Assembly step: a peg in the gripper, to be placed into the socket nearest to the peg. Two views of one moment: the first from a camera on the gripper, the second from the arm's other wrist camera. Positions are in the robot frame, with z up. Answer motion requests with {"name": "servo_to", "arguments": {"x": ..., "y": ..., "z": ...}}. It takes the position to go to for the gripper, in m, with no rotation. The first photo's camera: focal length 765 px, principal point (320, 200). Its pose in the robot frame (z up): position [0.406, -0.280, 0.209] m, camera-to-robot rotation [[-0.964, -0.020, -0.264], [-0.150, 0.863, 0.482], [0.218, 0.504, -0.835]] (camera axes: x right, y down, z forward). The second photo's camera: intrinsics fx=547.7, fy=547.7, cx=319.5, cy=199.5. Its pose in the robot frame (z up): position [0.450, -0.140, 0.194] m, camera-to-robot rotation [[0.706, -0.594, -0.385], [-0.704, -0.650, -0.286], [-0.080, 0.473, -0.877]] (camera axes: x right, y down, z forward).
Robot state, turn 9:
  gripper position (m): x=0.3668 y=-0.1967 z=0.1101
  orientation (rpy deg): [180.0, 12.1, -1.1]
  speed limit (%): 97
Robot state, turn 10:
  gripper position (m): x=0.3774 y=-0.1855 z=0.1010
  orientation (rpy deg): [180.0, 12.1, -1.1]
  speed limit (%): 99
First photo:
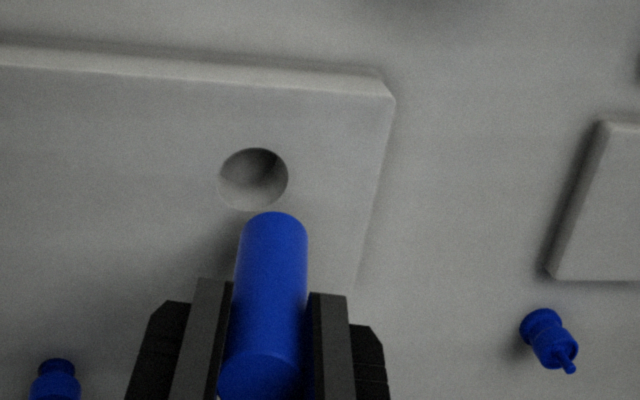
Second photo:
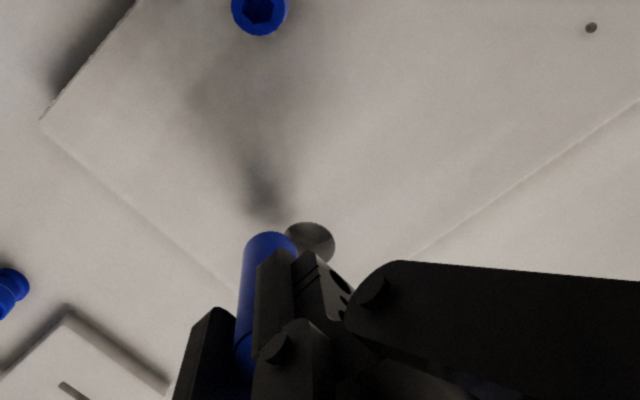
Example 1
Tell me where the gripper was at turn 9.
x=0.3668 y=-0.1967 z=0.1101

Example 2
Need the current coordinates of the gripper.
x=0.3774 y=-0.1855 z=0.1010
